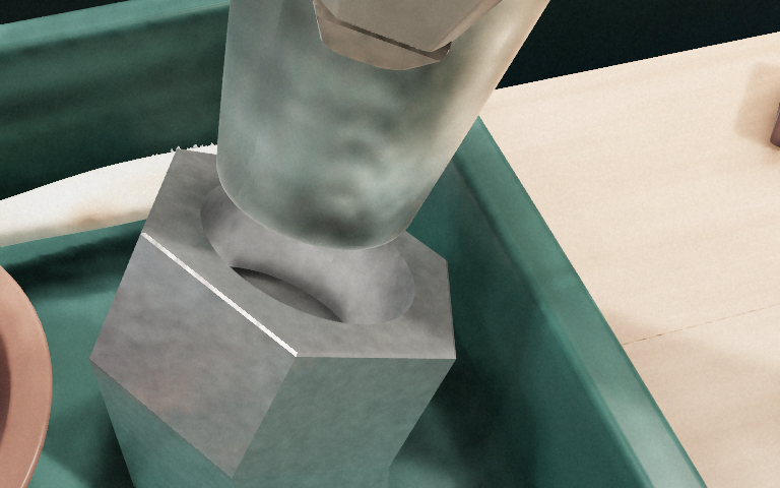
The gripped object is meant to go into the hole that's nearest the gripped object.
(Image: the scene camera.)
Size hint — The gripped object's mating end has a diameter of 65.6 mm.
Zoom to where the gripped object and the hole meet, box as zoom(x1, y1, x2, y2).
zoom(130, 10, 570, 450)
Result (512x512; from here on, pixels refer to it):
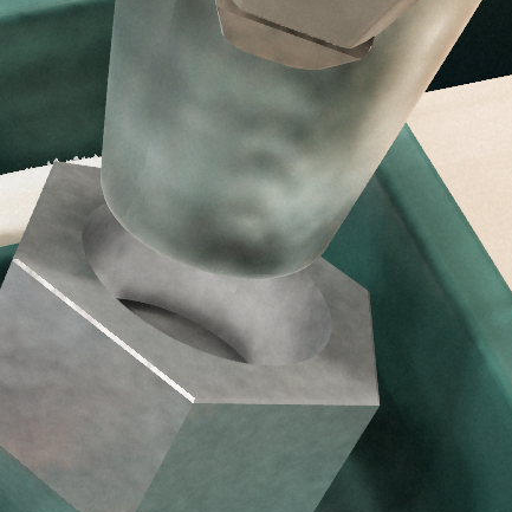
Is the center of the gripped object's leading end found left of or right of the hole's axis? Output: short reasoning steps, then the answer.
Leading end at [214, 210], hole at [210, 276]
Gap along the axis ≈ 17.3 mm
Pushed straight in, it lands at [186, 268]
Its miss has a component of 25.5 px left
Scale that way ≈ 4.15 px/mm
Offset = 25.5 / 4.15 = 6.1 mm
Final answer: Left
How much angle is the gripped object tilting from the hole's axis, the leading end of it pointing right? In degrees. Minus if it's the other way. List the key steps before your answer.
Leading end at [214, 210]
30 mm back along its center line: [251, 100]
If it were straight, that would be at [268, 102]
The difference has a component of 15.1 px left
At about 4.51 px/mm, that's 15.1 / 4.51 = 3.3 mm
Its back end leans asin(3.3 / 30) = 6° that way, so its leading end points right
Final answer: 6
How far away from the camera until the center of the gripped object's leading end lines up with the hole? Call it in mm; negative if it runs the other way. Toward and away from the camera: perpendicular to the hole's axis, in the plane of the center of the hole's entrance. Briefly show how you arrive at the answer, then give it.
Leading end at [214, 210], hole at [210, 276]
Gap along the axis ≈ 17.3 mm
Pushed straight in, it lands at [186, 268]
Its miss has a component of 4.5 px closer to the camera
Scale that way ≈ 1.99 px/mm
Offset = 4.5 / 1.99 = 2.3 mm
Final answer: 2.3
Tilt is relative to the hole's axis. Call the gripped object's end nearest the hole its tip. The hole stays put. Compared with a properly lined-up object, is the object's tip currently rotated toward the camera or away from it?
The tip is rotated 5° away from the camera.
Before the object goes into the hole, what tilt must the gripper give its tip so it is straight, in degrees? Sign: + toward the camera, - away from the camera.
+5°
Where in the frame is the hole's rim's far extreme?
[236, 222]
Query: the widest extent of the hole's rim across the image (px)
271 px
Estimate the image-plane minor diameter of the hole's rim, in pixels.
131 px
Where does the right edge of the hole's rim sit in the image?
[332, 336]
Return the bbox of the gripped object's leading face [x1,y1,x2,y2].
[101, 147, 323, 282]
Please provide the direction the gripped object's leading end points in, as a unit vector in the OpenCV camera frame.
[-0.31, 0.78, 0.53]
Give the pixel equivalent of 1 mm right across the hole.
4.1
